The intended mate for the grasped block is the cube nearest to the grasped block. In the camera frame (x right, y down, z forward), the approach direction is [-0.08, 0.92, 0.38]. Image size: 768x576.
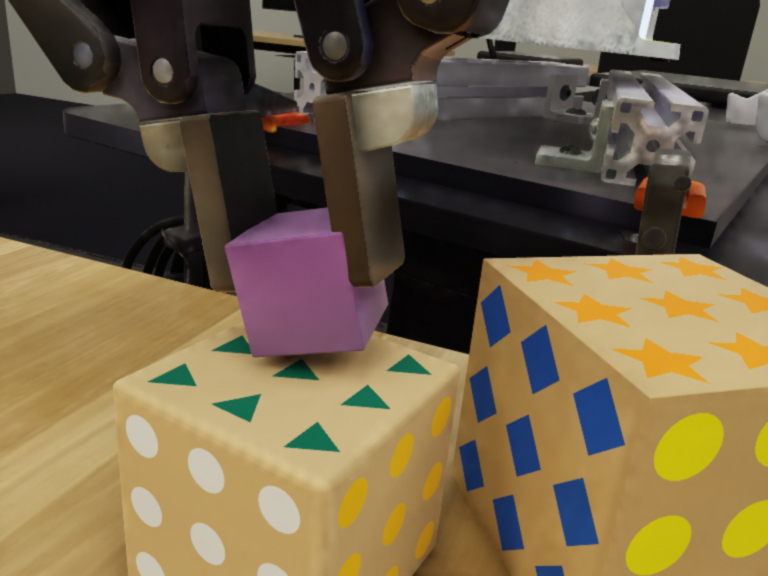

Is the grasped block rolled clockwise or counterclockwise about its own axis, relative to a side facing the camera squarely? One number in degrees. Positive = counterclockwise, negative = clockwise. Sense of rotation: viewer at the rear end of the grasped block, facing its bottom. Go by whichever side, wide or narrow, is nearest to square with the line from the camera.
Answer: -21.2
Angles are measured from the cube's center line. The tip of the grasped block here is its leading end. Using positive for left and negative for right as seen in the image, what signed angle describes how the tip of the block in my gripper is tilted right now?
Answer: -13.7°
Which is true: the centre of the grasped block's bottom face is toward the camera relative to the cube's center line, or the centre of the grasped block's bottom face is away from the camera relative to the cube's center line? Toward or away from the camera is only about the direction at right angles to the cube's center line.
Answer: Away
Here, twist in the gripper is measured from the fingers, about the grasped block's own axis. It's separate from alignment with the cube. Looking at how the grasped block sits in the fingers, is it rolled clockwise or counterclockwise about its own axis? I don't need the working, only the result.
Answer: Counterclockwise
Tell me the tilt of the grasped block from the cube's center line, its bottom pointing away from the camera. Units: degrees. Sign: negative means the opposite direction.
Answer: -4.4
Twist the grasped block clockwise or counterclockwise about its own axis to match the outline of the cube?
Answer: Clockwise
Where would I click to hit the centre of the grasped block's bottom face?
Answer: (324, 330)
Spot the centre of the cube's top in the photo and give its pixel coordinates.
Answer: (297, 371)
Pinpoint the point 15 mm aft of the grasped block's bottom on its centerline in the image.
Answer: (311, 267)
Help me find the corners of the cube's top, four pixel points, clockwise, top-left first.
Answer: (109, 379), (281, 300), (462, 364), (324, 486)
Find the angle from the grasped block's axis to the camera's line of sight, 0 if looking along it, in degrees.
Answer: 68.7
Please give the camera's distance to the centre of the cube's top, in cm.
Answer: 14.4 cm
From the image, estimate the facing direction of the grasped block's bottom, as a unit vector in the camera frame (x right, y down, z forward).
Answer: [0.16, 0.93, 0.32]
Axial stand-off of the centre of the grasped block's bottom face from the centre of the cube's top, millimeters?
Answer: 5.3 mm
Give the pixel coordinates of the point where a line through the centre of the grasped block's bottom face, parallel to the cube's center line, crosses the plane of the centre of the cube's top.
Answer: (323, 350)
